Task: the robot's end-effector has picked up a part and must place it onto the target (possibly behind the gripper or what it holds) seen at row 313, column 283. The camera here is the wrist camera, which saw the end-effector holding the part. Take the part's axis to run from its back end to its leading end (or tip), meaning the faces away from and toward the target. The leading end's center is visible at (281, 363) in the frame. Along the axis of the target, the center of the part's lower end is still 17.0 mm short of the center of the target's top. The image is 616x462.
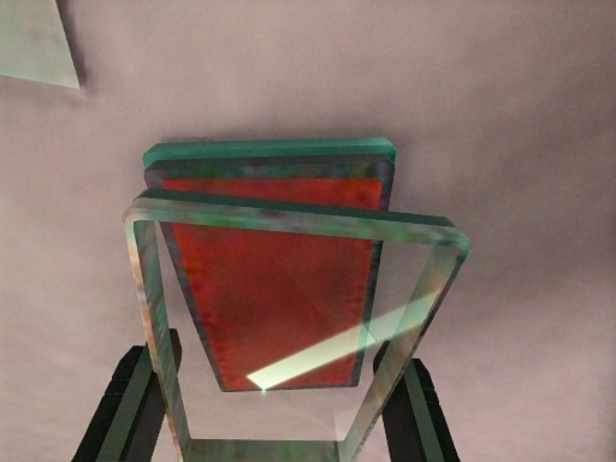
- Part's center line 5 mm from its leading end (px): (280, 376)
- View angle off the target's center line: 50.6°
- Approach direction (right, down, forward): [-0.05, -0.57, 0.82]
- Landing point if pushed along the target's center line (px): (282, 323)
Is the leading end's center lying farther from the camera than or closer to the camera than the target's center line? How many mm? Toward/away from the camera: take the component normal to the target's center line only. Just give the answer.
Farther, 6 mm
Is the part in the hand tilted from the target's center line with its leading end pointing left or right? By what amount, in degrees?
Left, 0.2°
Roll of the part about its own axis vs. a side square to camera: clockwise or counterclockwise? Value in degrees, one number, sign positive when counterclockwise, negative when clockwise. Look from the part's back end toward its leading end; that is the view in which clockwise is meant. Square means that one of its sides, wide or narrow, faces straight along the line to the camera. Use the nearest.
-4.3
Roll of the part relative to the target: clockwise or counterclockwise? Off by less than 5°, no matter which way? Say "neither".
Clockwise
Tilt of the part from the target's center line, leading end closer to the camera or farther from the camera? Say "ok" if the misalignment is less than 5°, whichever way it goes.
ok
